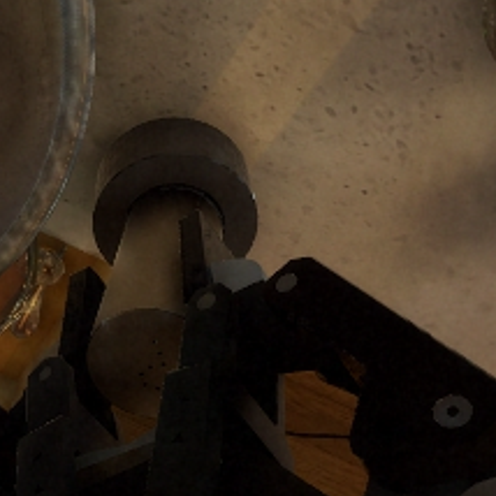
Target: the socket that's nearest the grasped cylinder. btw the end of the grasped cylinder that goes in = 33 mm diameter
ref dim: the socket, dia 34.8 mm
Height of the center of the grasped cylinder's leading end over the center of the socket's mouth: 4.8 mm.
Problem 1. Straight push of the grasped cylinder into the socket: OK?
Not yet. Swing the grasped cylinder's back end 5.0° right and 9.2° away from the camera, pivoting on its leading end. Shift the grasped cylinder 2 mm away from the camera. Then slide it straight in.
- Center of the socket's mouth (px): [174, 226]
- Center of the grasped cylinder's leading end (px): [174, 230]
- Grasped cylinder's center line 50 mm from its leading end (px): [162, 304]
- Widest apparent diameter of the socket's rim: 101 px
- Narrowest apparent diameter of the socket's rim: 83 px
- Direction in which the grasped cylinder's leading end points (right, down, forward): [0.17, -0.41, 0.89]
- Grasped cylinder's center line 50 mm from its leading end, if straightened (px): [180, 327]
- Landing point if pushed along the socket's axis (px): [173, 222]
